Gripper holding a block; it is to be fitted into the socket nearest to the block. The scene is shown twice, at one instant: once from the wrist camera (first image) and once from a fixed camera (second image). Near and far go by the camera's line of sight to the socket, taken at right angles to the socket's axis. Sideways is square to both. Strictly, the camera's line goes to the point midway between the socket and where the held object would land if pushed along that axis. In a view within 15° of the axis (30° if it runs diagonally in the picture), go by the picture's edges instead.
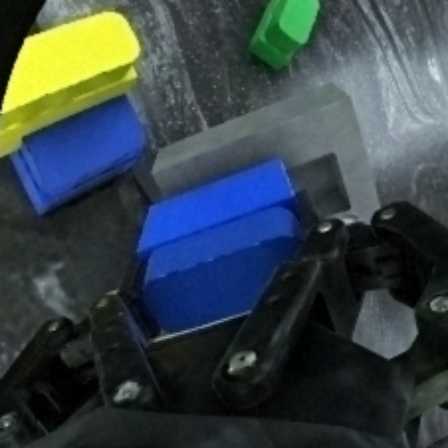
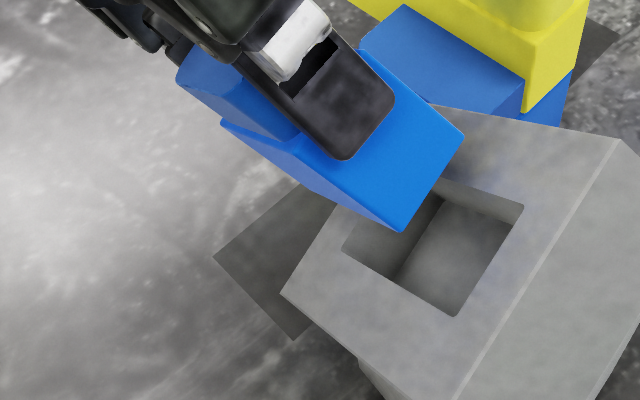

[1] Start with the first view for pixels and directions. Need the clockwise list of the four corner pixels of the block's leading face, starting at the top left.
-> (148, 206), (280, 157), (301, 217), (176, 260)
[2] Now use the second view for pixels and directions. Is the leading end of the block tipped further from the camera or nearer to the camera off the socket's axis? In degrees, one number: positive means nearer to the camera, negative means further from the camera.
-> 1
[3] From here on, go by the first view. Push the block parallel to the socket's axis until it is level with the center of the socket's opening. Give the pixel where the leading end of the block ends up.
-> (225, 203)
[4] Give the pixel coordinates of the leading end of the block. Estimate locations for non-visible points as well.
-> (225, 212)
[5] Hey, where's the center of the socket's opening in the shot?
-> (281, 204)
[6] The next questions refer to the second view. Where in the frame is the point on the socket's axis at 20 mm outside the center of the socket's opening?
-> (370, 192)
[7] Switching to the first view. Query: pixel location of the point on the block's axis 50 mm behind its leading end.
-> (228, 276)
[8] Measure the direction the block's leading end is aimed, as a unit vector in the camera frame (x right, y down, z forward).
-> [0.00, -0.43, 0.90]
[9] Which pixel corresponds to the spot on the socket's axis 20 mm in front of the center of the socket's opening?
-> (287, 225)
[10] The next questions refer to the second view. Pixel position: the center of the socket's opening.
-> (421, 230)
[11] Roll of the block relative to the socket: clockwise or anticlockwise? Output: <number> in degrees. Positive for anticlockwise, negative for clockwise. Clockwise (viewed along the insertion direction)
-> 0
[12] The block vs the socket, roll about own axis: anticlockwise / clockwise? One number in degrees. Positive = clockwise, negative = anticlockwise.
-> 0
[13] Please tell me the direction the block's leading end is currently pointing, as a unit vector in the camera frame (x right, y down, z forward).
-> [0.73, 0.52, 0.44]
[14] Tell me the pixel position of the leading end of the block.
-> (378, 165)
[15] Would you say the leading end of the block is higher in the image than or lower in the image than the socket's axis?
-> Higher
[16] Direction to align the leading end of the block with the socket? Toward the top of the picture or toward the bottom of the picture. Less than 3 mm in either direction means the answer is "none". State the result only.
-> Down
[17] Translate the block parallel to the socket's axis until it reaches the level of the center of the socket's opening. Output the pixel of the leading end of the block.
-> (399, 180)
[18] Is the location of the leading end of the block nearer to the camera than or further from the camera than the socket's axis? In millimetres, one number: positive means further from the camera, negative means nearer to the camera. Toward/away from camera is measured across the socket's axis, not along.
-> 25.9
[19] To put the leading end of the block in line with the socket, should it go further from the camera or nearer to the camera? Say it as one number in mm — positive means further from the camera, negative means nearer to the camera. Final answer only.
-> -25.9
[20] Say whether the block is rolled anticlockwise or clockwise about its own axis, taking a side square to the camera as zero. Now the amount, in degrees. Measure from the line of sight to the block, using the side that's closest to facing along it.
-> Anticlockwise, 9 deg
